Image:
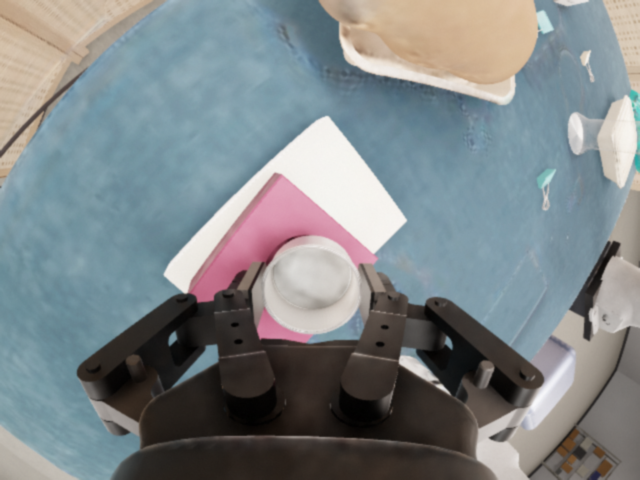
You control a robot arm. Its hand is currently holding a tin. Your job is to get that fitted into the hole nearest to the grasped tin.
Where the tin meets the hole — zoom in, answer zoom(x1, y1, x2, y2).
zoom(220, 190, 380, 350)
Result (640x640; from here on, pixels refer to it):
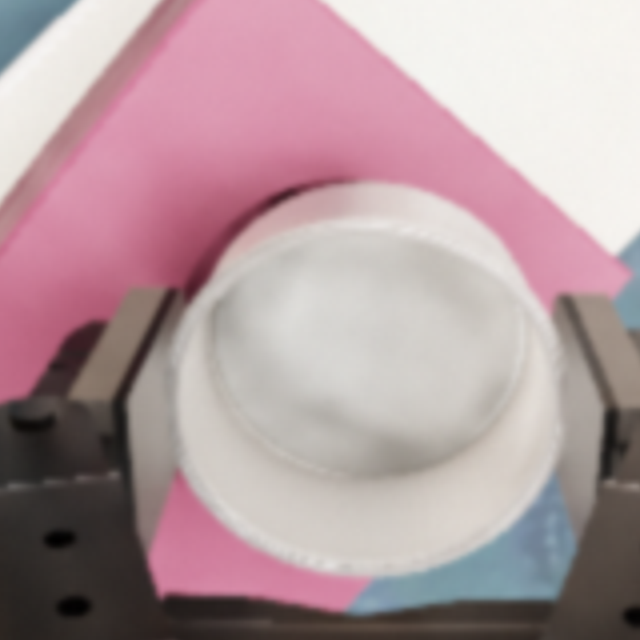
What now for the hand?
Swing the tin's rear end 16 degrees to the right and 3 degrees toward the top of the picture, pivoting on its leading end. Move the tin 0.10 cm to the left and 0.54 cm toward the bottom of the picture. Then push it straight in.
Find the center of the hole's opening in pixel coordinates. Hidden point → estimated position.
[335, 336]
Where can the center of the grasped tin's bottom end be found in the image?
[367, 339]
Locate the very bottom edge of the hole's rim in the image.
[338, 477]
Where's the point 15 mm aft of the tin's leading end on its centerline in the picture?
[366, 389]
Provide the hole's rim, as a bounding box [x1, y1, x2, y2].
[174, 179, 487, 478]
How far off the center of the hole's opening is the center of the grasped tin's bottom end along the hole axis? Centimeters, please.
1.50 cm
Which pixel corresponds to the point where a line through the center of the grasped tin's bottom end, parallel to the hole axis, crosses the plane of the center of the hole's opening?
[341, 302]
